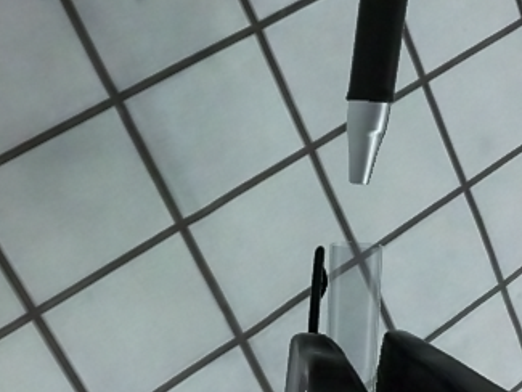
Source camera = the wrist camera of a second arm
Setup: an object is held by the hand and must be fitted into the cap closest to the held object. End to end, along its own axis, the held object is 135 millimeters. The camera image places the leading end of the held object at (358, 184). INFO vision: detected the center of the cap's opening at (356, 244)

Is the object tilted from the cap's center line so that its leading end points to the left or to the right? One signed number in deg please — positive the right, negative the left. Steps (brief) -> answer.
Leading end at (358, 184)
20 mm back along its center line: (373, 75)
If it were straight, that would be at (363, 76)
The difference has a component of 9.5 px to the right
At about 5.72 px/mm, that's 9.5 / 5.72 = 1.7 mm
Its back end leans asin(1.7 / 20) = 5° that way, so its leading end points to the left
=> -5
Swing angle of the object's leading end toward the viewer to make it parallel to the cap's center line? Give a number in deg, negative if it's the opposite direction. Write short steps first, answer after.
If it were straight, the object would be seen about 89° from end-on
It's seen about 85° from end-on
Its back end leans 89 - 85 = 4° toward the viewer, so its leading end points away from the viewer
=> +4
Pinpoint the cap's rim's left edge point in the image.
(331, 243)
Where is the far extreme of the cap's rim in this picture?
(356, 242)
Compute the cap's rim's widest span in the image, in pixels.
49 px
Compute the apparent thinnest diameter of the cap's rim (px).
5 px
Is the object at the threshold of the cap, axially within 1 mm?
no
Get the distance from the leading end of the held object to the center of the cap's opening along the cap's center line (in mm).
11.6 mm
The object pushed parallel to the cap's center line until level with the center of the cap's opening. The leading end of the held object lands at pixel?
(355, 245)
